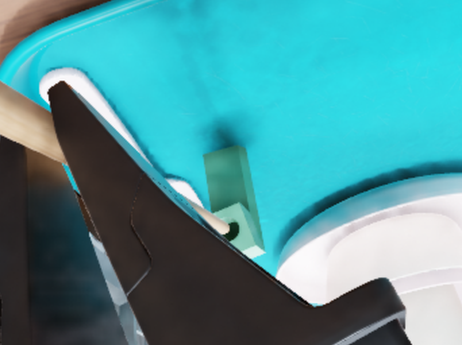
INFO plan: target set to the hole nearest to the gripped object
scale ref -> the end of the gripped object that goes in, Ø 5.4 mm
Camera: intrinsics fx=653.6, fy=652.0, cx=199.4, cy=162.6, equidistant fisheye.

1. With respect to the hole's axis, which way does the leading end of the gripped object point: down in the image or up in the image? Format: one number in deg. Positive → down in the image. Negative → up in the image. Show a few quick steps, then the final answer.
Leading end at (224, 228)
50 mm back along its center line: (192, 211)
If it were straight, that would be at (193, 206)
The difference has a component of 5.2 px down in the image
At about 2.87 px/mm, that's 5.2 / 2.87 = 1.8 mm
Its rear end leans asin(1.8 / 50) = 2° that way, so its leading end points up in the image
Answer: -2

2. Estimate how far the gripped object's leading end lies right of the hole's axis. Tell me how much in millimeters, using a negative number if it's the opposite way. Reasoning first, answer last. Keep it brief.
Leading end at (224, 228), hole at (227, 229)
Gap along the axis ≈ 11.9 mm
Pushed straight in, it lands at (229, 232)
Its miss has a component of 2.7 px right
Scale that way ≈ 2.27 px/mm
Offset = 2.7 / 2.27 = 1.2 mm
Answer: 1.2

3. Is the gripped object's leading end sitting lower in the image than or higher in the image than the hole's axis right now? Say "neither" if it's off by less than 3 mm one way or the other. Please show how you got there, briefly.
Leading end at (224, 228), hole at (227, 229)
Gap along the axis ≈ 11.9 mm
Pushed straight in, it lands at (229, 232)
Its miss has a component of 3.3 px down in the image
Scale that way ≈ 2.28 px/mm
Offset = 3.3 / 2.28 = 1.4 mm
Answer: neither

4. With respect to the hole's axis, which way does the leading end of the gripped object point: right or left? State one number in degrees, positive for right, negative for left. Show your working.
Leading end at (224, 228)
50 mm back along its center line: (192, 211)
If it were straight, that would be at (193, 206)
The difference has a component of 1.0 px left
At about 2.84 px/mm, that's 1.0 / 2.84 = 0.4 mm
Its rear end leans asin(0.4 / 50) = 0° that way
Answer: 0
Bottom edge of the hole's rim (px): (227, 241)
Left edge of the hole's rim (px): (214, 229)
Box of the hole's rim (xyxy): [214, 216, 239, 241]
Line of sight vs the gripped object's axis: 14 degrees
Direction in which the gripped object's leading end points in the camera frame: [0.25, 0.21, 0.95]
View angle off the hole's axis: 15 degrees
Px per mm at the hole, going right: 2.3
